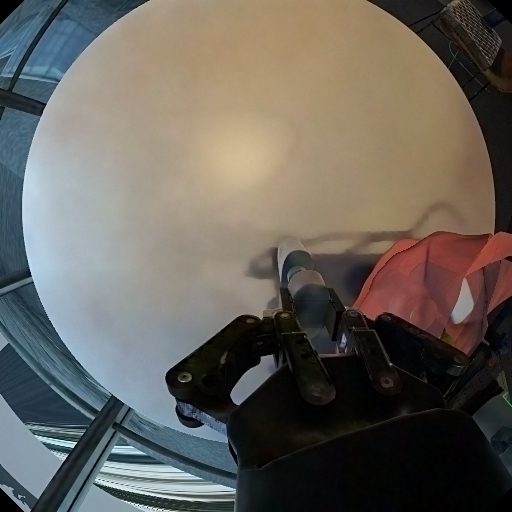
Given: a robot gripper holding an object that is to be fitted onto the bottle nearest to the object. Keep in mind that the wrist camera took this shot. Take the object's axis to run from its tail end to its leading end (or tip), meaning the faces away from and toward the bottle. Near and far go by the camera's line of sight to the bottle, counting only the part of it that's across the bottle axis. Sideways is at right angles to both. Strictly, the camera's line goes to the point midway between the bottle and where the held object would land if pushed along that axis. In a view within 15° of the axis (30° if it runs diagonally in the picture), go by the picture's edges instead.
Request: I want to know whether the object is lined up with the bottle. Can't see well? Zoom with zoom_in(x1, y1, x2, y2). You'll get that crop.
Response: zoom_in(250, 240, 360, 350)
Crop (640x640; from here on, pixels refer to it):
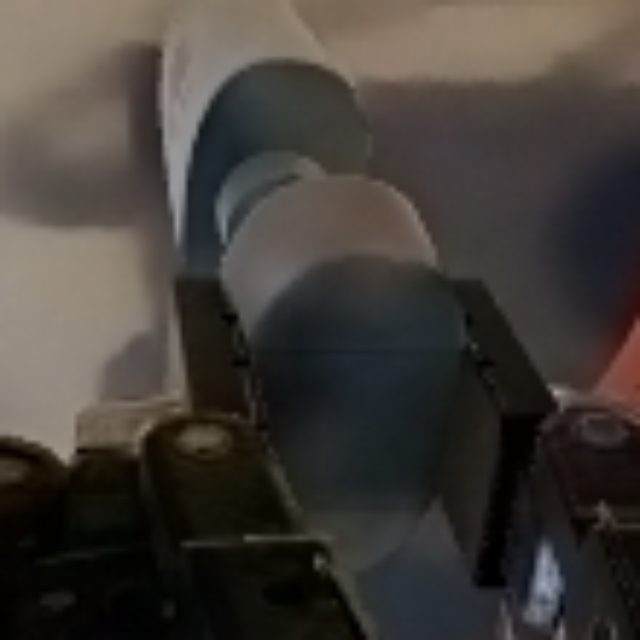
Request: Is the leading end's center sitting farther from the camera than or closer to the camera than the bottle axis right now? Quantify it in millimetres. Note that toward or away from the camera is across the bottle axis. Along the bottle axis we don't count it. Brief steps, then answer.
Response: Leading end at (317, 338), bottle at (288, 239)
Gap along the axis ≈ 22.4 mm
Pushed straight on, it lands at (296, 277)
Its miss has a component of 39.1 px farther from the camera
Scale that way ≈ 6.65 px/mm
Offset = 39.1 / 6.65 = 5.9 mm
Answer: farther, 5.9 mm
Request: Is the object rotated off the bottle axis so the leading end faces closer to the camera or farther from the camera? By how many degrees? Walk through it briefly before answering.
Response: If it were straight, the object would be seen about 24° from end-on
It's seen about 33° from end-on
Its tail end leans 33 - 24 = 9° farther from the camera, so its leading end points closer to the camera
Answer: closer, 9 deg
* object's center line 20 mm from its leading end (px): (344, 429)
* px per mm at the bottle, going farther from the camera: 6.7
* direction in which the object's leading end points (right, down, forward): [0.02, -0.36, 0.93]
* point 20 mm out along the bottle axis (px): (305, 289)
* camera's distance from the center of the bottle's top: 19.4 cm
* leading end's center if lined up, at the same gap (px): (308, 296)
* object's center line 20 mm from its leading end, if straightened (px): (339, 406)
